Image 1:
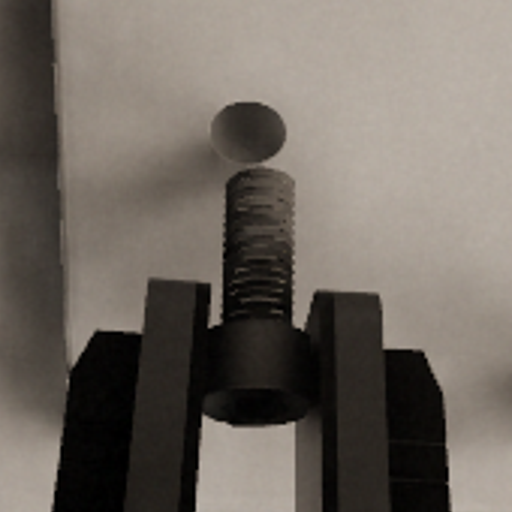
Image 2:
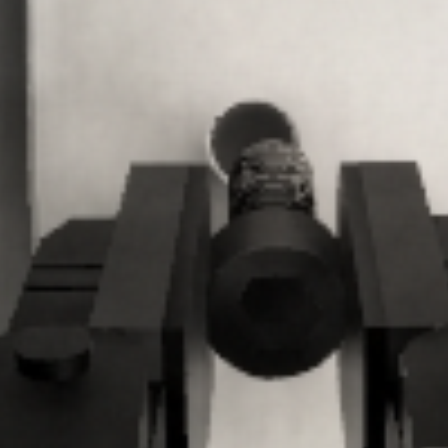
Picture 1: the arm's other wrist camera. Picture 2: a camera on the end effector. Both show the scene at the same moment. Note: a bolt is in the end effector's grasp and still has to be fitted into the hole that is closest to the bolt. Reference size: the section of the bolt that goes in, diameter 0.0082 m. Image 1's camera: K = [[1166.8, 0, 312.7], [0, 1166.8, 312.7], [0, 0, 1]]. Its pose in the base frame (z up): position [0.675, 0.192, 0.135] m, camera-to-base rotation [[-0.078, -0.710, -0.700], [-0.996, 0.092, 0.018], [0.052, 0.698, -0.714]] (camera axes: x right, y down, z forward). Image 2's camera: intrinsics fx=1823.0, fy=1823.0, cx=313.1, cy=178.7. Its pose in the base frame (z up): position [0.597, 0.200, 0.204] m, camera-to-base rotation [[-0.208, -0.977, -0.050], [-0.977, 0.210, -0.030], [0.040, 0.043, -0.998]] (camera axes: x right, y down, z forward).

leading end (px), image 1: x=260, y=184
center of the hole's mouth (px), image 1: x=247, y=134
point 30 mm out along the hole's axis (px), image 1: x=251, y=307
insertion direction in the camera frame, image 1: [-0.05, -0.70, 0.71]
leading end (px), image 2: x=271, y=177
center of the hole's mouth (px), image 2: x=253, y=145
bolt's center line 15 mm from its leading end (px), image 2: x=273, y=245
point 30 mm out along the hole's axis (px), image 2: x=255, y=154
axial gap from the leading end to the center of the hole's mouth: 5.7 mm
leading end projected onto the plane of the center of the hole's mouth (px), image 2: x=270, y=175
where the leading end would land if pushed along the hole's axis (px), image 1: x=259, y=155
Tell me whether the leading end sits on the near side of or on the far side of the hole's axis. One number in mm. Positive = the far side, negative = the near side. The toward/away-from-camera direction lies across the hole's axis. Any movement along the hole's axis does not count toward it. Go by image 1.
+3.2
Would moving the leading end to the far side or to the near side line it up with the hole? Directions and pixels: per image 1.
near side
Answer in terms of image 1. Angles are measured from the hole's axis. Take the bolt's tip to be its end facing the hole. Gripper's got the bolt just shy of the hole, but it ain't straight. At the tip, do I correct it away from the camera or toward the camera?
Away
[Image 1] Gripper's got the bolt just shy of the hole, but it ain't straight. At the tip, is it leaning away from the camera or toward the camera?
Toward
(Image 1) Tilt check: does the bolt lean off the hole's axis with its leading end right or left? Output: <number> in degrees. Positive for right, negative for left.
+3
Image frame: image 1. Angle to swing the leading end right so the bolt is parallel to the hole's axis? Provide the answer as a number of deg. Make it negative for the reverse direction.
-3
